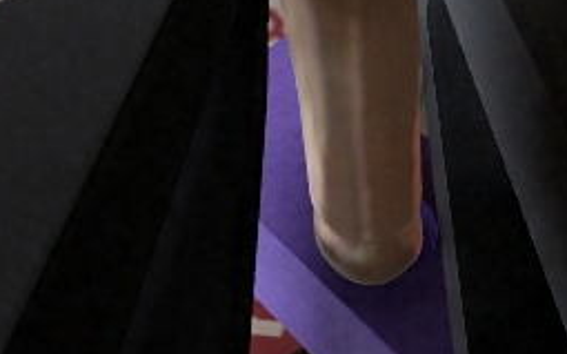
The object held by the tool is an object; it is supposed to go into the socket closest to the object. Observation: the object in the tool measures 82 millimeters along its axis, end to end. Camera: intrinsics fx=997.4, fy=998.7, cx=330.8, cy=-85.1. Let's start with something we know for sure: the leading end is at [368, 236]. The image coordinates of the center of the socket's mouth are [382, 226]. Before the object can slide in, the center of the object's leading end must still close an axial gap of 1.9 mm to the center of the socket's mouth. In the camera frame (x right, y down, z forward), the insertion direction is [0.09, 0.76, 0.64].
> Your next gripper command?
Shift the object 2.1 mm right and 2.6 mm away from the camera. Then slide it straight in.
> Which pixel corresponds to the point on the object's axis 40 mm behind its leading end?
[353, 37]
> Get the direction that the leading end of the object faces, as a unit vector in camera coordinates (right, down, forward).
[0.07, 0.76, 0.64]
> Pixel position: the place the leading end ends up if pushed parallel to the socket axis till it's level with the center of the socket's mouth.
[369, 244]
